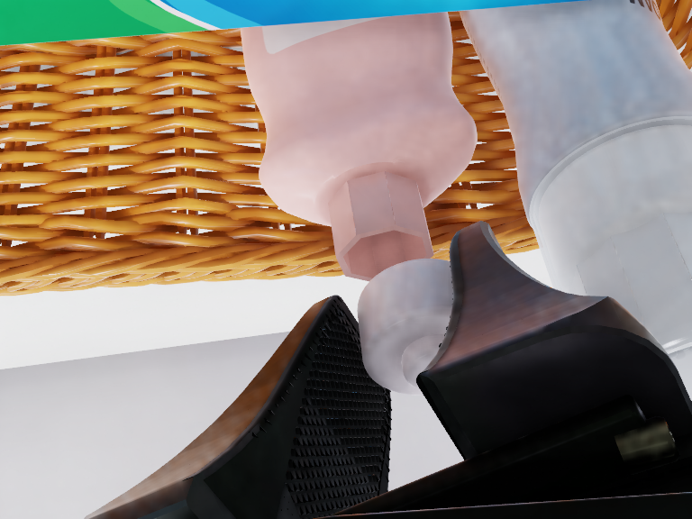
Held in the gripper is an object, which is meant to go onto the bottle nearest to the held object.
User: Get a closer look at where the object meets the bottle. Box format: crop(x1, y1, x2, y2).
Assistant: crop(240, 200, 520, 480)
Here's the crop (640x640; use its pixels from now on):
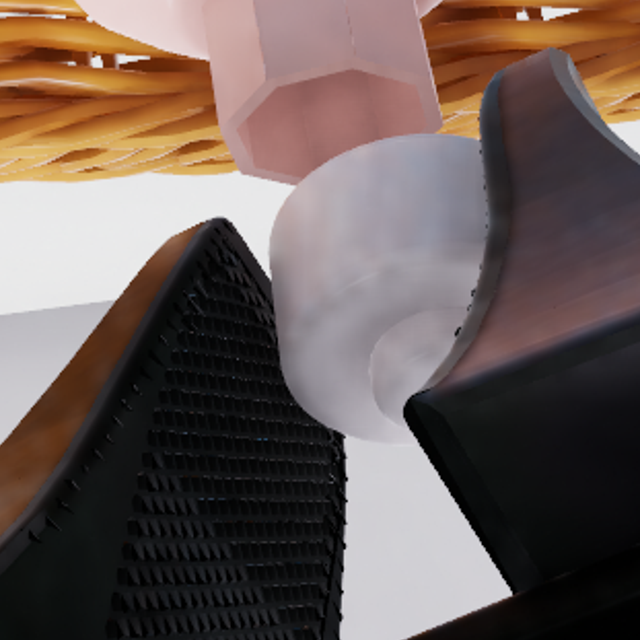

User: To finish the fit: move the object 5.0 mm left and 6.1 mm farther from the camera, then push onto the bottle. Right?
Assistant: Not yet. That move goes the wrong way. Tilt the object's back end 13° farther from the camera, pivoting on its leading end. Move the object 5.0 mm left and 6.1 mm closer to the camera. Then slide it straight on.
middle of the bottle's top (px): (331, 127)
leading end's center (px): (410, 231)
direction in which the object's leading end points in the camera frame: [-0.07, -0.69, 0.72]
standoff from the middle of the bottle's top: 8.3 mm
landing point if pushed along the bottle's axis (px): (394, 152)
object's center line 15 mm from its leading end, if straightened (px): (442, 384)
